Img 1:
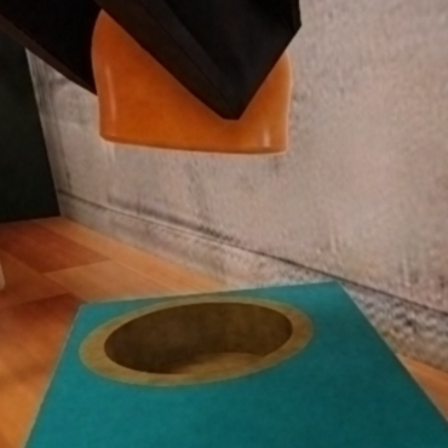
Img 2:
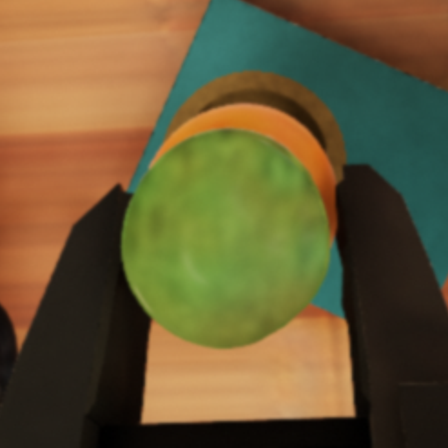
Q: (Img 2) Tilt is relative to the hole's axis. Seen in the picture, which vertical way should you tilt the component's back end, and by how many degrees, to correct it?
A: Down, 6°
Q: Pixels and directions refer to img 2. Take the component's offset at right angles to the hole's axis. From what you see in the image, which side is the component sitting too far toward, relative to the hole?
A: The right
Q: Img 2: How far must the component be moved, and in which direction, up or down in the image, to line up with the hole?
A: 4.0 mm down
